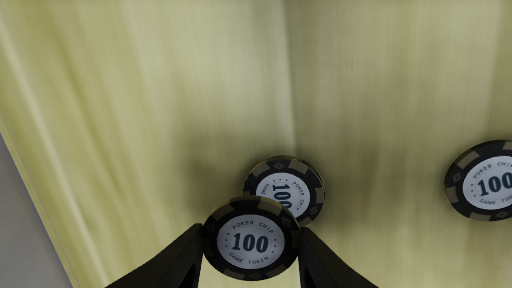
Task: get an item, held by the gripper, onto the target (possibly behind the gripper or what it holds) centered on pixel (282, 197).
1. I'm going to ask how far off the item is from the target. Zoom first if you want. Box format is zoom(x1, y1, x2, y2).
zoom(160, 48, 400, 288)
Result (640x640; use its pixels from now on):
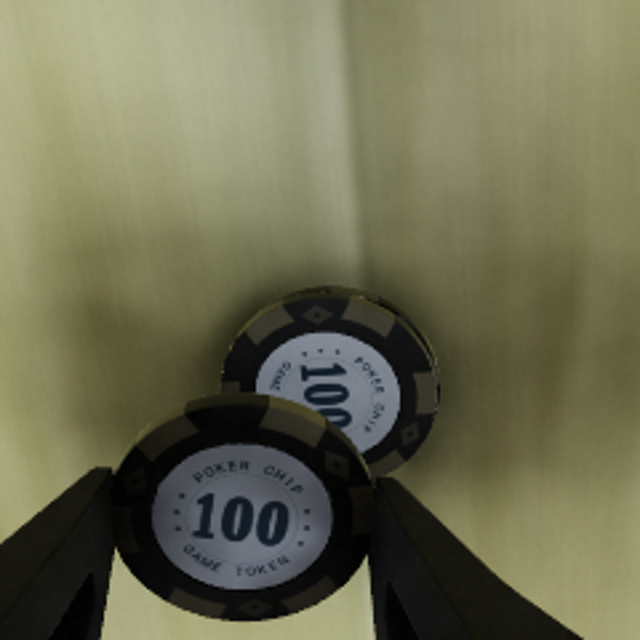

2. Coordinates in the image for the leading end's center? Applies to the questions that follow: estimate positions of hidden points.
[242, 505]

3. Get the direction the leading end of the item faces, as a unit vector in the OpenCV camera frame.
[0.01, -0.35, 0.94]

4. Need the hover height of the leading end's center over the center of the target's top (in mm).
28.4 mm

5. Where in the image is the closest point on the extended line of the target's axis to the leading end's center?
[318, 497]

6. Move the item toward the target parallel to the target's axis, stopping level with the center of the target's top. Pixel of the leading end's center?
[265, 406]

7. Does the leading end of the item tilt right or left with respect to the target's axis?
left

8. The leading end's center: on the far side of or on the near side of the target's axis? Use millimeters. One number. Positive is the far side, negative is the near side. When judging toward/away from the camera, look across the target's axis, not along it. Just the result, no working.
4.0

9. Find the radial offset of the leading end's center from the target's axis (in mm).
11.8 mm
